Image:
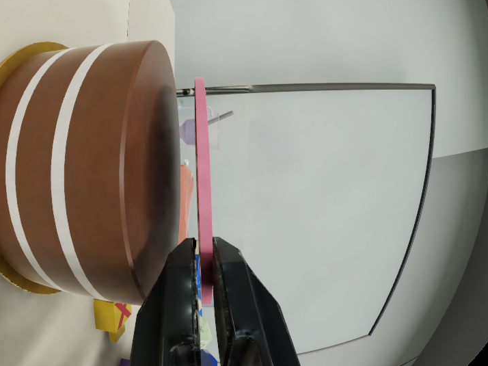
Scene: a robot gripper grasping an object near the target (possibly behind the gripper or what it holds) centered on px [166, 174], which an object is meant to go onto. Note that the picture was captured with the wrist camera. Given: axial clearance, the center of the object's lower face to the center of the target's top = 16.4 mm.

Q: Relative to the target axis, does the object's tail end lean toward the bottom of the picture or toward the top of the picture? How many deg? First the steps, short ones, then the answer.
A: Leading end at [197, 191]
10 mm back along its center line: [214, 190]
If it were straight, that would be at [215, 190]
The difference has a component of 0.4 px toward the top of the picture
At about 1.78 px/mm, that's 0.4 / 1.78 = 0.2 mm
Its tail end leans asin(0.2 / 10) = 1° that way, so its leading end points toward the bottom of the picture
Final answer: Up, 1 degree
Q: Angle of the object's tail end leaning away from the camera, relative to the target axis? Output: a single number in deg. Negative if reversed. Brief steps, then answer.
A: If it were straight, the object would be seen about 87° from end-on
It's seen about 90° from end-on
Its tail end leans 90 - 87 = 3° further from the camera, so its leading end points nearer to the camera
Final answer: 3
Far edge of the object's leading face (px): [196, 188]
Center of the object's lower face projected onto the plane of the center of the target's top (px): [167, 190]
